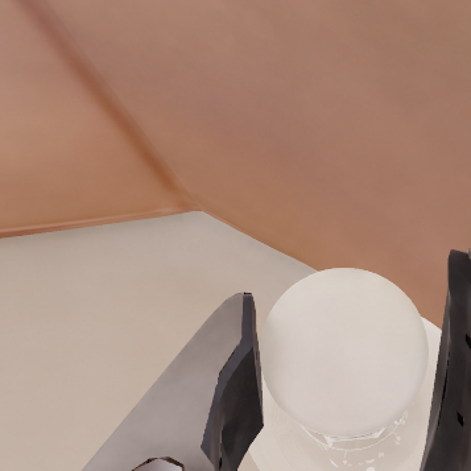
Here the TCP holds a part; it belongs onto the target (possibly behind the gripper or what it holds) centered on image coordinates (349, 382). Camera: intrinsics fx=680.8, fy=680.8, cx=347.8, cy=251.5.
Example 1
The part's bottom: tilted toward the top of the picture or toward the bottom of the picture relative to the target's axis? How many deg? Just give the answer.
up, 1°

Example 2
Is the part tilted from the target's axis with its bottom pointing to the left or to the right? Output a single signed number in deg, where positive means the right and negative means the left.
0

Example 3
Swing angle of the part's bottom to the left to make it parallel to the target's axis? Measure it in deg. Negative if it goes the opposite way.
0

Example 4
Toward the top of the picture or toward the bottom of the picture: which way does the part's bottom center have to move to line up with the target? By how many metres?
down, 0.0044 m

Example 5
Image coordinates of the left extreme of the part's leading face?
[267, 358]

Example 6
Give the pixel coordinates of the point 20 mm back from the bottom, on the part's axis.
[343, 348]

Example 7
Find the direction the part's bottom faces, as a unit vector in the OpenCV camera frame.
[0.01, 0.24, 0.97]

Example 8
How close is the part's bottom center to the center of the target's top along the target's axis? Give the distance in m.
Hard to tell from nearly end-on: roughly 0.0010 to 0.0180 m. A look from the side would help.

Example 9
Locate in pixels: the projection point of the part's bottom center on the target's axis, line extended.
[349, 379]

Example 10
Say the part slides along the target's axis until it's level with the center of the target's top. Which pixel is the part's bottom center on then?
[345, 362]
